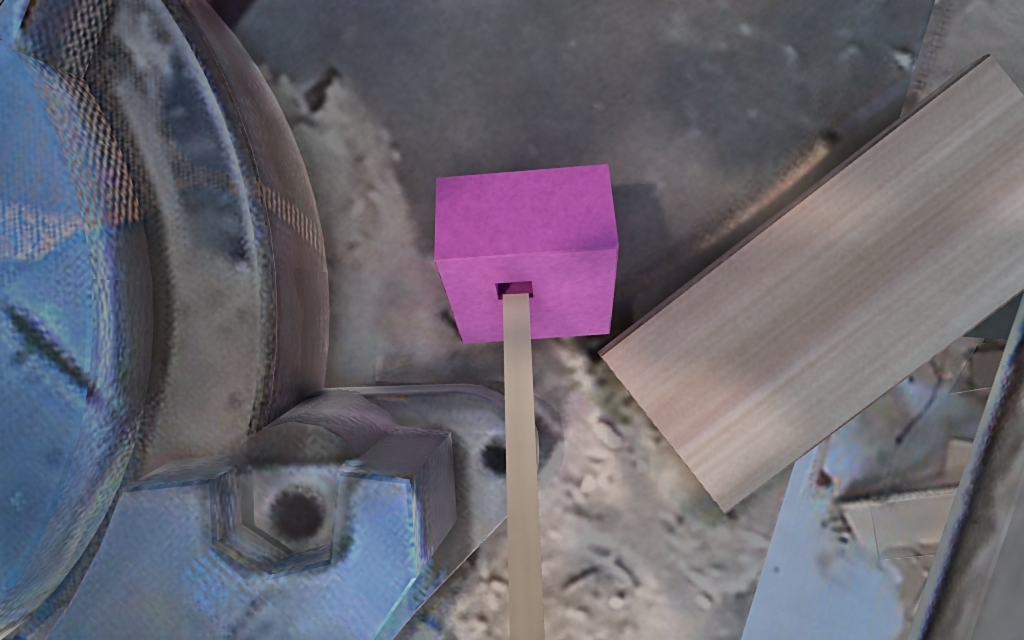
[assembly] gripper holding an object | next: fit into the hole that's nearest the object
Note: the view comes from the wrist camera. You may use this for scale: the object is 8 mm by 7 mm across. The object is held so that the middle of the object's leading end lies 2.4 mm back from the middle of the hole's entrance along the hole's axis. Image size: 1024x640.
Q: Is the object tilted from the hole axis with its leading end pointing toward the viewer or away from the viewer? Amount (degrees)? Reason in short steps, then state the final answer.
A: If it were straight, the object would be seen about 61° from end-on
It's seen about 56° from end-on
Its rear end leans 61 - 56 = 5° toward the viewer, so its leading end points away from the viewer
So: Away, 5 degrees
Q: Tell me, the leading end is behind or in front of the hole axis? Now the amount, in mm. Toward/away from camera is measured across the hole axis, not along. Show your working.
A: Leading end at (516, 300), hole at (514, 290)
Gap along the axis ≈ 2.4 mm
Pushed straight in, it lands at (515, 293)
Its miss has a component of 2.9 px away from the viewer
Scale that way ≈ 1.61 px/mm
Offset = 2.9 / 1.61 = 1.8 mm
So: Behind, 1.8 mm
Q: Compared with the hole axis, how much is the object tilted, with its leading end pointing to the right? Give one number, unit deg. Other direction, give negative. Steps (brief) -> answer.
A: Leading end at (516, 300)
50 mm back along its center line: (521, 452)
If it were straight, that would be at (522, 457)
The difference has a component of 1.4 px to the left
At about 3.65 px/mm, that's 1.4 / 3.65 = 0.4 mm
Its rear end leans asin(0.4 / 50) = 0° that way
So: 0
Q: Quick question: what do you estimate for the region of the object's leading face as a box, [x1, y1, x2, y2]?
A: [502, 293, 529, 307]
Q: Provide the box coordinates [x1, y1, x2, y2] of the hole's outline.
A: [495, 280, 533, 299]
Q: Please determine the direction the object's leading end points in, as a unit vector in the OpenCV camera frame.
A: [-0.02, -0.84, 0.54]
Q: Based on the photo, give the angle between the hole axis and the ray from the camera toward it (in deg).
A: 60 degrees
